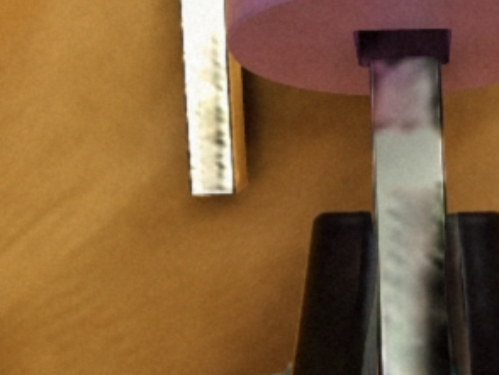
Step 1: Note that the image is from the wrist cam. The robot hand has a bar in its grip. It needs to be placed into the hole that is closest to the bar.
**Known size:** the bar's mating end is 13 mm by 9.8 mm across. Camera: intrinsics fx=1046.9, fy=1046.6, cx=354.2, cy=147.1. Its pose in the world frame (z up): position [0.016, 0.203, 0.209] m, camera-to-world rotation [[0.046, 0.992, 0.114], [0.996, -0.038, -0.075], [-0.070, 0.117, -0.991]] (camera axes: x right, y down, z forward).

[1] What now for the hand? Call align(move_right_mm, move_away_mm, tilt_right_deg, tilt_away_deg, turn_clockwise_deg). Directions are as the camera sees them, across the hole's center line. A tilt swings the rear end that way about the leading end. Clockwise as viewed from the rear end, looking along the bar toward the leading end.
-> align(-0.3, -5.9, 1, 2, 1)

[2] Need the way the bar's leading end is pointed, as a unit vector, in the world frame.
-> [-0.93, 0.01, -0.37]

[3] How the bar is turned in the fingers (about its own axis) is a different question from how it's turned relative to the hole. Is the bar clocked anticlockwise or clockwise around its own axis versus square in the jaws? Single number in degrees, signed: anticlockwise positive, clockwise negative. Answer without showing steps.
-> +1

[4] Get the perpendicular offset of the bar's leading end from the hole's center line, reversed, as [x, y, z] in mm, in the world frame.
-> [-2.0, -0.2, 5.5]

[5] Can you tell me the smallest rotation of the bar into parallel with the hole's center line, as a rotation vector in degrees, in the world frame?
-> [0, 2, 1]

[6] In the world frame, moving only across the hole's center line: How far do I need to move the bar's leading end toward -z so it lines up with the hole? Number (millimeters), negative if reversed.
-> -5.5

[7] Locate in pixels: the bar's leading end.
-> (406, 71)

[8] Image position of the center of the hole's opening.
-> (403, 48)

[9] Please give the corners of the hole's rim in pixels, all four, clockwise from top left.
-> (352, 30), (452, 26), (448, 64), (359, 67)

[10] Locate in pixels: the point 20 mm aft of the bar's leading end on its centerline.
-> (408, 214)

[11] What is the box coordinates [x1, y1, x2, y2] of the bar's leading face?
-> [368, 53, 440, 87]

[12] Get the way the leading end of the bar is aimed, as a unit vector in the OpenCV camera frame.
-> [0.00, -0.97, 0.26]

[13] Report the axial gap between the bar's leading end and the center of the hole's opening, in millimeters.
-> 1.3

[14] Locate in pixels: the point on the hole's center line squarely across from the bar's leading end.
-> (403, 58)

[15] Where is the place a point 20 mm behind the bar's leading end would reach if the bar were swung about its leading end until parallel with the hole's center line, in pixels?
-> (410, 215)

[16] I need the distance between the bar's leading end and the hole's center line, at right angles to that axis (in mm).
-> 5.9
